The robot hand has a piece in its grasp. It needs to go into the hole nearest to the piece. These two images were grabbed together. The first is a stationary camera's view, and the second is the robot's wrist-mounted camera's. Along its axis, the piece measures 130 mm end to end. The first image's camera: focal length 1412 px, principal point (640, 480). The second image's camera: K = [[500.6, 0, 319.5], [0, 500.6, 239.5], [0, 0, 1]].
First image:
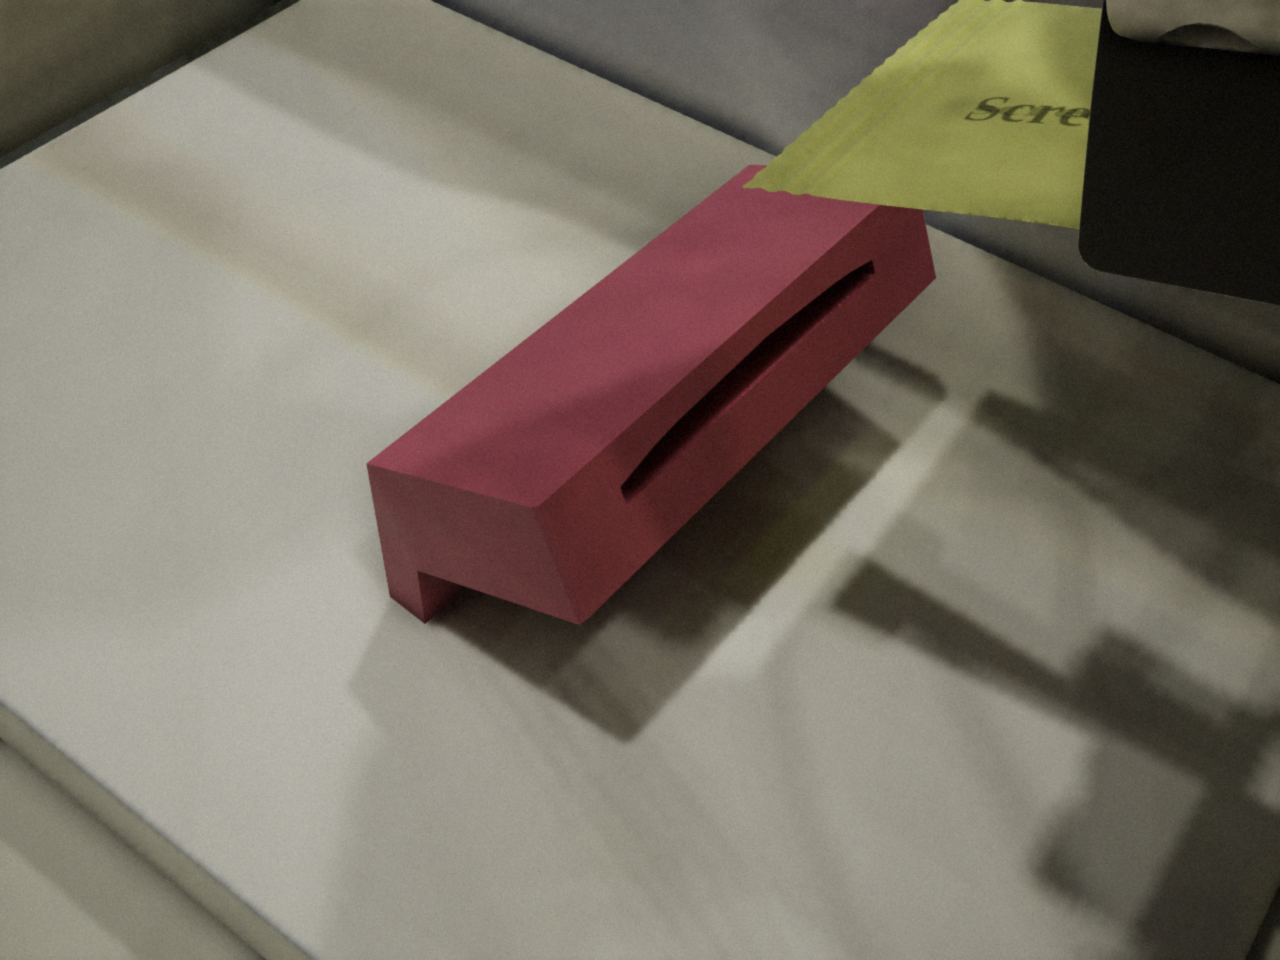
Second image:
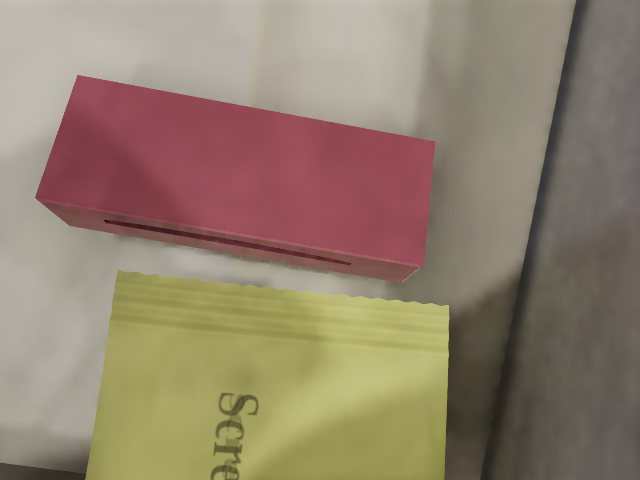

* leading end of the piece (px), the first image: (860, 81)
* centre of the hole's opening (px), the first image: (756, 364)
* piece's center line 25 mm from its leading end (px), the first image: (1048, 105)
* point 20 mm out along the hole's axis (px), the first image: (876, 382)
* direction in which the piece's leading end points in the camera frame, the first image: [-0.81, -0.26, 0.53]
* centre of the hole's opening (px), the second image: (228, 241)
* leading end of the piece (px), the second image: (287, 286)
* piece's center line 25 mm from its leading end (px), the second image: (270, 437)
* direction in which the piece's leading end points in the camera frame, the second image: [0.10, -0.99, 0.13]
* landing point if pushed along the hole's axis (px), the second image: (301, 203)
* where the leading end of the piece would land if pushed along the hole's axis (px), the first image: (764, 83)
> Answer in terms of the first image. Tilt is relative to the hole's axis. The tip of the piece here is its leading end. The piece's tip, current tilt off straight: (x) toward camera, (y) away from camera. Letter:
x
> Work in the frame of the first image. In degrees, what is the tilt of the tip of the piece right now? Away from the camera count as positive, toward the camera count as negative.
-8°
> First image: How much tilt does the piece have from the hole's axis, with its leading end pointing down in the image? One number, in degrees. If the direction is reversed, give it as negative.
-6
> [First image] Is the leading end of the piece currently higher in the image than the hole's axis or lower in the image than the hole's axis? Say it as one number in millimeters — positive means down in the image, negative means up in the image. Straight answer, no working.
-38.2
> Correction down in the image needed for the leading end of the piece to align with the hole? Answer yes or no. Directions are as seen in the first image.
yes
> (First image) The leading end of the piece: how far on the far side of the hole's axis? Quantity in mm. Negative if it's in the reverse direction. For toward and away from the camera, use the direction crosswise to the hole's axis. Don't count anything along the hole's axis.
-3.3
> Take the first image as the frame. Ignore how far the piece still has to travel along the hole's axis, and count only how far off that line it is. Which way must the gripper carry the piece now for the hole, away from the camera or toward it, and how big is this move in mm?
Away from the camera, 3.3 mm.
